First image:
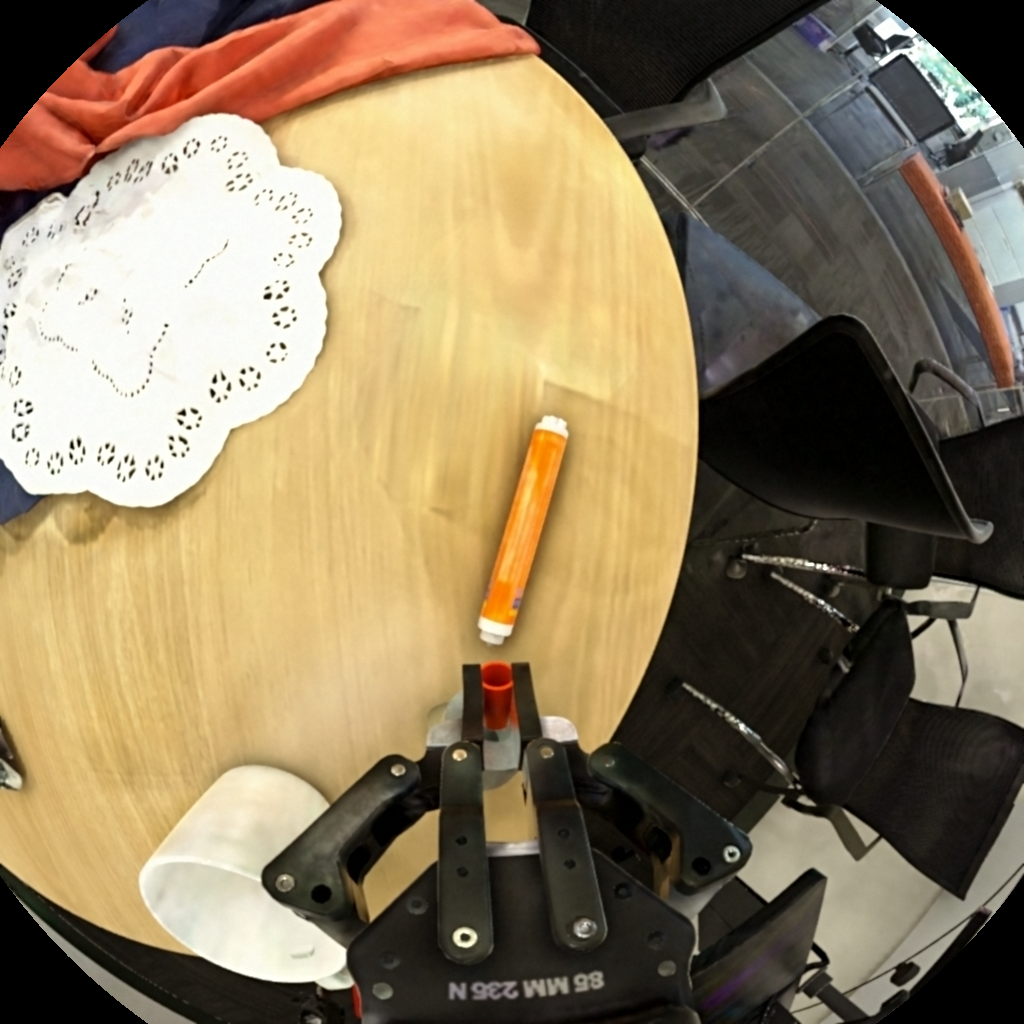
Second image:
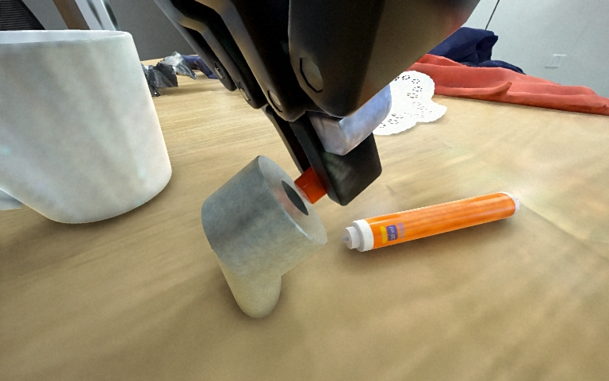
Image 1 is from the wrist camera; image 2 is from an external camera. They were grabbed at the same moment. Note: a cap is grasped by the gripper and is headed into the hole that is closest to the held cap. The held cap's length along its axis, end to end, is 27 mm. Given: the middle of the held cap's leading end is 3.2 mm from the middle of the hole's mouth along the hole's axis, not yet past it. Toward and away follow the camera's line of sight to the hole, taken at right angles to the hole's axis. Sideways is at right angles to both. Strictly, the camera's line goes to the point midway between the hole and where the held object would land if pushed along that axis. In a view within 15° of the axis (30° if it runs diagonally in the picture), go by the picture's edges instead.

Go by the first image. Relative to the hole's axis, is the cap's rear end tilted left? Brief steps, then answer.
Leading end at (496, 721)
20 mm back along its center line: (496, 688)
If it were straight, that would be at (512, 697)
The difference has a component of 17.7 px left
At about 2.65 px/mm, that's 17.7 / 2.65 = 6.7 mm
Its rear end leans asin(6.7 / 20) = 20° that way, so its leading end points right
Answer: Yes

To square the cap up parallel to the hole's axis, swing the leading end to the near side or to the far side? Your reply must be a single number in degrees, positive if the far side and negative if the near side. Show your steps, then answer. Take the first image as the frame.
Leading end at (496, 721)
20 mm back along its center line: (496, 688)
If it were straight, that would be at (512, 697)
The difference has a component of 0.7 px to the far side
At about 2.09 px/mm, that's 0.7 / 2.09 = 0.3 mm
Its rear end leans asin(0.3 / 20) = 1° that way, so its leading end points to the near side
Answer: 1

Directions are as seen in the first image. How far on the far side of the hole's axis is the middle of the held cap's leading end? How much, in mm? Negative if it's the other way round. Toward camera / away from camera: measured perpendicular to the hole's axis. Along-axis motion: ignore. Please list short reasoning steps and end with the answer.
The first image: leading end at (496, 721), hole at (493, 725)
The second image: leading end at (302, 193), hole at (295, 197)
Let g be the gap along the axis, d the offset away from the first image's camera, and s the offset to the right in the first image
s ≈ -0.2 mm
In the first image it looks 2.1 mm out along the axis: 0.54 g + 0.84 d = 2.1
In the second image it looks 3.2 mm out along the axis: 0.98 g + 0.04 d - 0.21 s = 3.2
Solving: g = 3.2 mm, d = 0.4 mm
Answer: 0.4
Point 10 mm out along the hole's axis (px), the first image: (501, 714)
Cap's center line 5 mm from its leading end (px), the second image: (312, 185)
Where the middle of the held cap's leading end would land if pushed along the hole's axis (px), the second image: (296, 198)
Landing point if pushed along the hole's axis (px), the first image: (493, 724)

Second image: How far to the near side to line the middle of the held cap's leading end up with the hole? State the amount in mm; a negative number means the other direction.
0.3
